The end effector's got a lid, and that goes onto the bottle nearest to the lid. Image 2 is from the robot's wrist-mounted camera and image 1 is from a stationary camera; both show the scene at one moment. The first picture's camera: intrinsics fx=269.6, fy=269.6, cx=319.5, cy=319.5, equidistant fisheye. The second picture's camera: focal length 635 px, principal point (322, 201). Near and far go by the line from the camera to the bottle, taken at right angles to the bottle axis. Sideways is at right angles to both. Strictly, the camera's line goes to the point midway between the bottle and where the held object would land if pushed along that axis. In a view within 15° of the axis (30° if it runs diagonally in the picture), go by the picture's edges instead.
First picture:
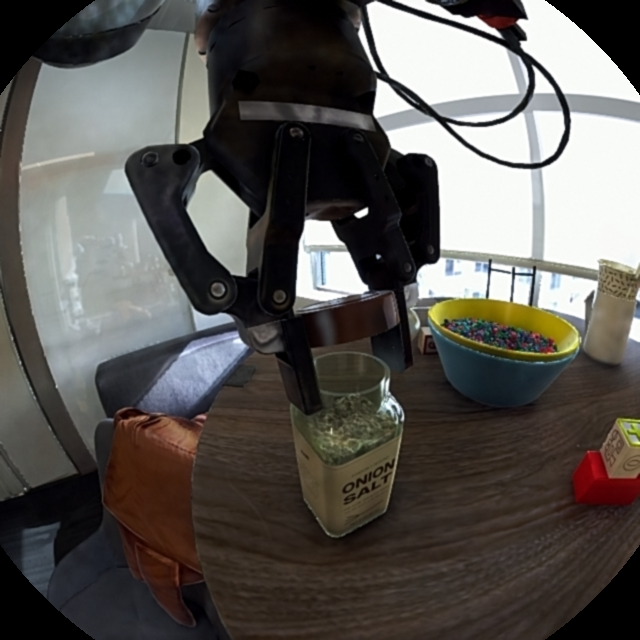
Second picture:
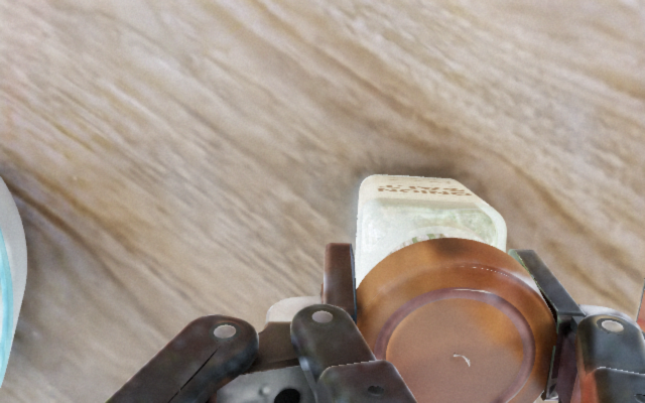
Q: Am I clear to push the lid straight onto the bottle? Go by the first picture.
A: No. Tilt the lid's back end 10.9 deg to the right and 10.4 deg nearer to the camera, pivoting on its leading end. Then guide it straight on.
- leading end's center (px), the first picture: (344, 331)
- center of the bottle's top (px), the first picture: (345, 370)
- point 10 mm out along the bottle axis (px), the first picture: (345, 349)
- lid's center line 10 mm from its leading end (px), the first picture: (338, 306)
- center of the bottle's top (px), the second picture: (436, 299)
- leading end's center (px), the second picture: (444, 324)
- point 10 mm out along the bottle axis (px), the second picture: (441, 311)
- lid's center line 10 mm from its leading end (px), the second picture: (452, 351)
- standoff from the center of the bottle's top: 18 mm
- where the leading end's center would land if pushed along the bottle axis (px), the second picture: (436, 301)
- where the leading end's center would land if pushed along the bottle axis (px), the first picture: (344, 369)
